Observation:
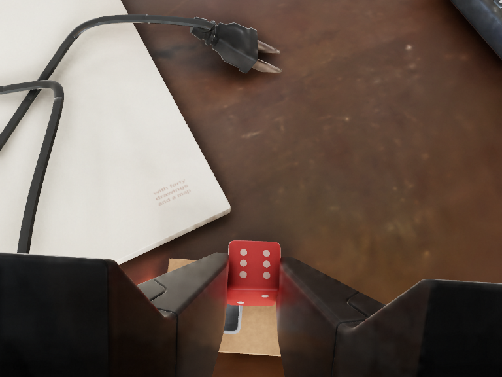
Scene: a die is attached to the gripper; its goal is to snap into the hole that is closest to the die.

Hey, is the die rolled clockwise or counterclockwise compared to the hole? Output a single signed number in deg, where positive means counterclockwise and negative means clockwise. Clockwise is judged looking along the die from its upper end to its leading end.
2.2
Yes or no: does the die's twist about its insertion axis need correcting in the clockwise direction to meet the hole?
Yes
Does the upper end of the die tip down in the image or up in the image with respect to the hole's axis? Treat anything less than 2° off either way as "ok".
up
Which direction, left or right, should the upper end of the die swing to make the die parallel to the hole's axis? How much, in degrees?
left, 0.7°
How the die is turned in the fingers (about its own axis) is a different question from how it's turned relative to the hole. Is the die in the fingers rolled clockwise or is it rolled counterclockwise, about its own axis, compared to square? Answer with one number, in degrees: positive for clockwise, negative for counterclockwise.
-2.4
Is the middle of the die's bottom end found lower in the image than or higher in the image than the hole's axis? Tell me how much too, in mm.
higher, 3.6 mm
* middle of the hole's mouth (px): [215, 304]
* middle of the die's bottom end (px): [251, 282]
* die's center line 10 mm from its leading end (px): [253, 269]
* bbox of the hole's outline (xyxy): [188, 277, 241, 331]
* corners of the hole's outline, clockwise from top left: [194, 277], [241, 281], [238, 331], [188, 328]
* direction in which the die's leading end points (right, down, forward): [-0.07, 0.55, 0.83]
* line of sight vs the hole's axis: 5.9°
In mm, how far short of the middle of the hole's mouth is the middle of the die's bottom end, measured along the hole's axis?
Hard to tell from nearly end-on: probably 21 to 35 mm. A look from the side would settle it.
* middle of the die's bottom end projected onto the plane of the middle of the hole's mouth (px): [246, 293]
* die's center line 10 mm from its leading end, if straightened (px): [253, 276]
